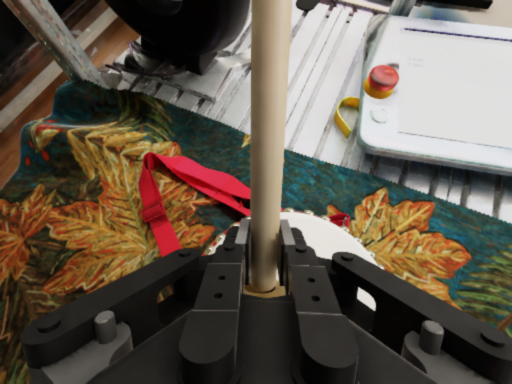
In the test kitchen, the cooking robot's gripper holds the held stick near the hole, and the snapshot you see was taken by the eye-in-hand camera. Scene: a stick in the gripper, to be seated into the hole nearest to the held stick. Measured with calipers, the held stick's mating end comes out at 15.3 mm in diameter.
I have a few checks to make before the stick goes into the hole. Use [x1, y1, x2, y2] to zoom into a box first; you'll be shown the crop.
[210, 200, 330, 320]
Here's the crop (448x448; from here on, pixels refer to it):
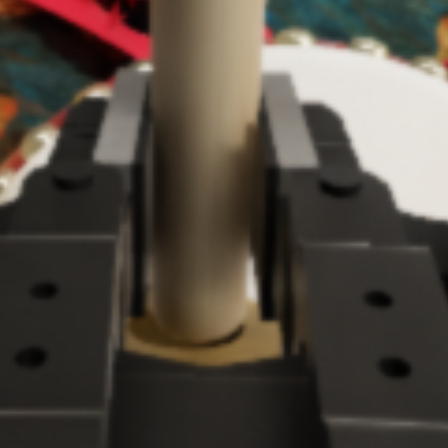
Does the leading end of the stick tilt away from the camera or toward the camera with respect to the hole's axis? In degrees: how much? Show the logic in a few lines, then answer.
If it were straight, the stick would be seen about 70° from end-on
It's seen about 50° from end-on
Its rear end leans 70 - 50 = 20° toward the camera, so its leading end points away from the camera
=> away, 20°
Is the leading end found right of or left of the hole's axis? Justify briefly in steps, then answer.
Leading end at [198, 312], hole at [185, 325]
Gap along the axis ≈ 3.5 mm
Pushed straight in, it lands at [197, 334]
Its miss has a component of 12.5 px right
Scale that way ≈ 6.28 px/mm
Offset = 12.5 / 6.28 = 2.0 mm
=> right
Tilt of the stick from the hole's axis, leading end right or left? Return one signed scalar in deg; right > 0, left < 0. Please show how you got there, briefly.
Leading end at [198, 312]
30 mm back along its center line: [203, 146]
If it were straight, that would be at [201, 122]
The difference has a component of 2.2 px right
At about 6.6 px/mm, that's 2.2 / 6.6 = 0.3 mm
Its rear end leans asin(0.3 / 30) = 1° that way, so its leading end points left
=> -1
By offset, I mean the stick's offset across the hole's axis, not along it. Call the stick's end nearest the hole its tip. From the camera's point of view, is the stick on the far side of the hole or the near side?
The near side
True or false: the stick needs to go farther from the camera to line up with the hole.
True
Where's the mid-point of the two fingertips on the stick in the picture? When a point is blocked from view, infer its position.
[203, 144]
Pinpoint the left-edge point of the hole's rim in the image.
[126, 324]
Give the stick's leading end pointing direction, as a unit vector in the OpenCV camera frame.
[-0.02, 0.94, 0.35]
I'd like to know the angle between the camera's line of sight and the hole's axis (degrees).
69°
